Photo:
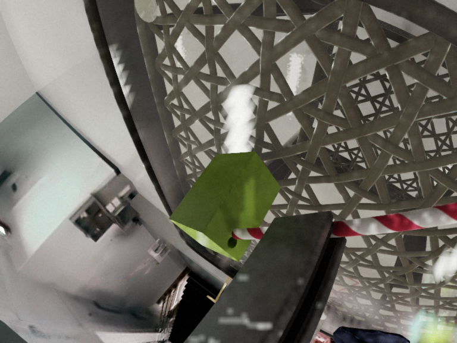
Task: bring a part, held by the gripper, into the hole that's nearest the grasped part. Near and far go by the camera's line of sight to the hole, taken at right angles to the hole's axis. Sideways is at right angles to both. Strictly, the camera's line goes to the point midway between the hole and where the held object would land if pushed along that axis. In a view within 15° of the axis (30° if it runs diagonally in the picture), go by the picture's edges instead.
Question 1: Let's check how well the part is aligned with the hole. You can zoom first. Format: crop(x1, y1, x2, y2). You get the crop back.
crop(180, 180, 280, 280)
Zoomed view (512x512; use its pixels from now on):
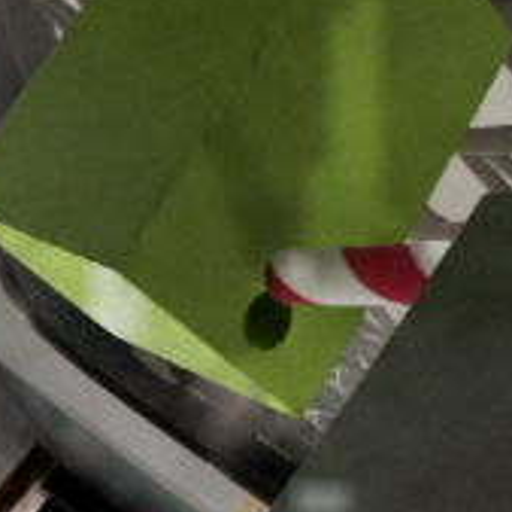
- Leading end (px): [286, 276]
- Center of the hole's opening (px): [268, 320]
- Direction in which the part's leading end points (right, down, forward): [-0.59, 0.21, 0.78]
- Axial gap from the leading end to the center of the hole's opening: 2 mm
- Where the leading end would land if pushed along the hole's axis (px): [277, 273]
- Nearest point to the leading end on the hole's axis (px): [277, 323]
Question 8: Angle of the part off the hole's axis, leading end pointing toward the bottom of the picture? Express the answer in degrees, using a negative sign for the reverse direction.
11
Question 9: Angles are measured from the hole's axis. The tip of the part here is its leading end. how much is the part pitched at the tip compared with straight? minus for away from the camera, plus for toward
-8°
